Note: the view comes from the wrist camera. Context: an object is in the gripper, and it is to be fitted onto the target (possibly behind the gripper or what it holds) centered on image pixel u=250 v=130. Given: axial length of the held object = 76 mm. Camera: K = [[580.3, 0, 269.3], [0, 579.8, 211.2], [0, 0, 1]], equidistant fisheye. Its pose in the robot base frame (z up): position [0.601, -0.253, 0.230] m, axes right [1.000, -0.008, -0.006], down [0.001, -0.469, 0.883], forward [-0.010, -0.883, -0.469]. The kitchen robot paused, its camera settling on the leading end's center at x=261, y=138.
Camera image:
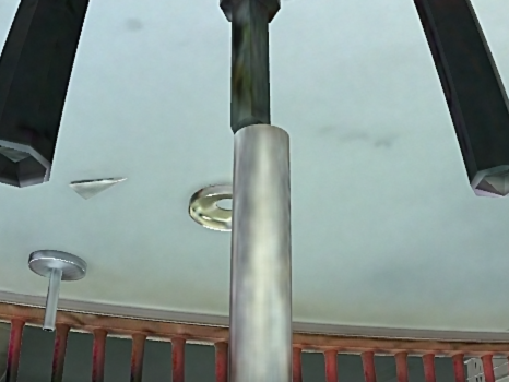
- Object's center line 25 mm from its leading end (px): x=261, y=244
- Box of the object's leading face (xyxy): [234, 124, 289, 151]
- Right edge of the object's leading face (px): x=289, y=138
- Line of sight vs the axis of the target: 54 degrees
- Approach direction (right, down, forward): [0.01, -0.88, 0.47]
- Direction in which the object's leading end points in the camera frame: [0.00, -0.92, 0.38]

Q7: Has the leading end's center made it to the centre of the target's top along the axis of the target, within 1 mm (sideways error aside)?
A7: Yes
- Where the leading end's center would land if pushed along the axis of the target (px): x=261, y=135
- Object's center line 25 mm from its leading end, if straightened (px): x=260, y=240

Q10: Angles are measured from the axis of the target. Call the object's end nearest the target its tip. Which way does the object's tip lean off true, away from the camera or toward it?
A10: Toward

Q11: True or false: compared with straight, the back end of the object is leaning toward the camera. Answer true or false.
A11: false

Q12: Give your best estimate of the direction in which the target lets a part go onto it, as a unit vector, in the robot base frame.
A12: [0.00, 0.00, -1.00]

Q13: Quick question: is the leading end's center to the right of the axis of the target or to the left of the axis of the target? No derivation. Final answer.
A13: Right

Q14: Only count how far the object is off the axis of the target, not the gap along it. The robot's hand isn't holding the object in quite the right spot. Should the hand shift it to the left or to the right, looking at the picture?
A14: It should shift it to the left.

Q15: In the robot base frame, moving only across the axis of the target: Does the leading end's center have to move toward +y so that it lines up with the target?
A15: Yes

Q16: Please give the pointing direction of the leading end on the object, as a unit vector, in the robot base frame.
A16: [0.00, 0.10, -1.00]

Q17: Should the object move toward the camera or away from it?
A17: toward

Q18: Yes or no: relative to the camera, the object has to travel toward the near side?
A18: Yes
